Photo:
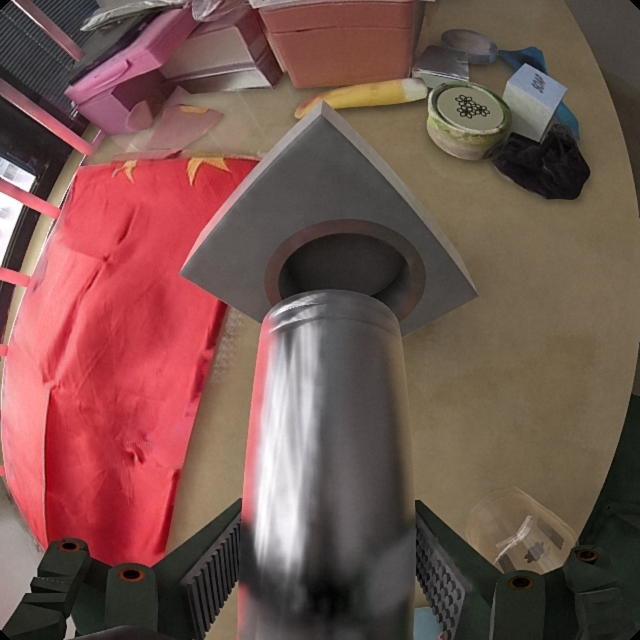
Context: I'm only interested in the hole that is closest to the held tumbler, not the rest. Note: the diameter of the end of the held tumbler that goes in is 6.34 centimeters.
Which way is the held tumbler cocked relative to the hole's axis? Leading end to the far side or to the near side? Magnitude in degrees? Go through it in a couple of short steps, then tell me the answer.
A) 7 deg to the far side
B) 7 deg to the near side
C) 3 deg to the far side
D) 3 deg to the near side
If it were straight, the held tumbler would be seen about 51° from end-on
It's seen about 58° from end-on
Its tail end leans 58 - 51 = 7° to the far side, so its leading end points to the near side
Answer: B
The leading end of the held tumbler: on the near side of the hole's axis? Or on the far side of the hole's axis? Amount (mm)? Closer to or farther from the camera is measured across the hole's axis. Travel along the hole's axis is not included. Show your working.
Leading end at (330, 329), hole at (345, 289)
Gap along the axis ≈ 20.2 mm
Pushed straight in, it lands at (330, 297)
Its miss has a component of 8.1 px to the far side
Scale that way ≈ 1.42 px/mm
Offset = 8.1 / 1.42 = 5.7 mm
Answer: 5.7 mm to the far side
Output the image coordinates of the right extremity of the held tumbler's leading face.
(396, 328)
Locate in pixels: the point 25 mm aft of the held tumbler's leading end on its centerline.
(330, 379)
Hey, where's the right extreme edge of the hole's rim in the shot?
(411, 288)
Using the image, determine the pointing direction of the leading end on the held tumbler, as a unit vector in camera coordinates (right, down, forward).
[0.02, -0.84, 0.55]
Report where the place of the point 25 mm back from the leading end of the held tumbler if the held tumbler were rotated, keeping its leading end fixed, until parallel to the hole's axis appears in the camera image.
(330, 375)
